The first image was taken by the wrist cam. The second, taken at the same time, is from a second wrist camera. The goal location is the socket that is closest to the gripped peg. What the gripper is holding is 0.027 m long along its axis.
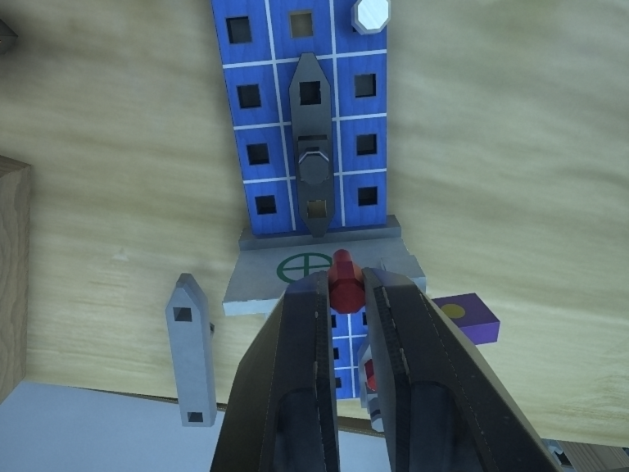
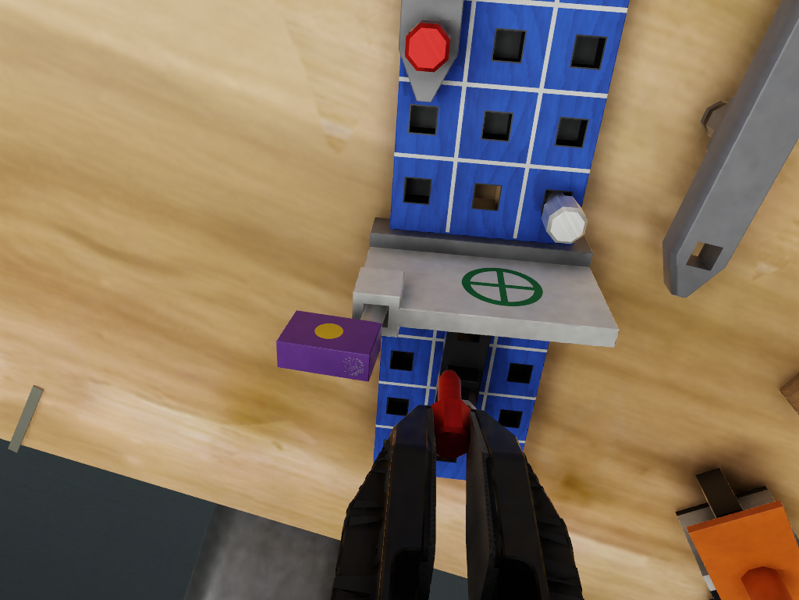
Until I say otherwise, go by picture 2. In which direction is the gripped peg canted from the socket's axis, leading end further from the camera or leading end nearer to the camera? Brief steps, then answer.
If it were straight, the gripped peg would be seen about 36° from end-on
It's seen about 40° from end-on
Its tail end leans 40 - 36 = 4° further from the camera, so its leading end points nearer to the camera
Answer: nearer
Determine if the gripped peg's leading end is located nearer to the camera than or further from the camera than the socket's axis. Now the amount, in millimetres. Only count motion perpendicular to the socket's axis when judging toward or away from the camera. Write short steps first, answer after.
Picture 2: leading end at (449, 374), socket at (469, 332)
Picture 1: leading end at (341, 254), socket at (316, 209)
Let g be the gap along the axis, d the offset away from picture 2's camera, and s the offset to the right in picture 2
s ≈ -6.6 mm
In picture 2 it looks 12.0 mm out along the axis: 0.54 g + 0.84 d + 0.03 s = 12.0
In picture 1 it looks 15.4 mm out along the axis: 0.38 g - 0.91 d + 0.17 s = 15.4
Solving: g = 30.8 mm, d = -5.3 mm
Answer: nearer, 5.3 mm
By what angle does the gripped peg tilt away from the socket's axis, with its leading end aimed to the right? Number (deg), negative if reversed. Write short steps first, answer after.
Leading end at (449, 374)
20 mm back along its center line: (449, 425)
If it were straight, that would be at (449, 421)
The difference has a component of 0.6 px to the right
At about 3.87 px/mm, that's 0.6 / 3.87 = 0.2 mm
Its tail end leans asin(0.2 / 20) = 1° that way, so its leading end points to the left
Answer: -1
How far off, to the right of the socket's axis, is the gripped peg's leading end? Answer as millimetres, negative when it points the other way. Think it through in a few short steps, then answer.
Leading end at (449, 374), socket at (469, 332)
Gap along the axis ≈ 31.0 mm
Pushed straight in, it lands at (449, 319)
Its miss has a component of 19.8 px to the left
Scale that way ≈ 2.99 px/mm
Offset = 19.8 / 2.99 = 6.6 mm
Answer: -6.6
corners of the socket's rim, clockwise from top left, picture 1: (306, 201), (325, 200), (326, 217), (307, 218)
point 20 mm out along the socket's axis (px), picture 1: (317, 230)
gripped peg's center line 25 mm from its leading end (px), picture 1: (346, 294)
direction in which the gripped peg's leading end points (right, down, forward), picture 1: [0.01, -0.39, 0.92]
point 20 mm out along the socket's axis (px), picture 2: (471, 366)
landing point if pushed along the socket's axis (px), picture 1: (335, 217)
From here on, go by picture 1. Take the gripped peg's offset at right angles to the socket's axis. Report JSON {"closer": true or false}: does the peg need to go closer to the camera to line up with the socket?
{"closer": true}
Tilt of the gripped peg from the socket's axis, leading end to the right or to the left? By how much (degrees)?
right, 1 deg
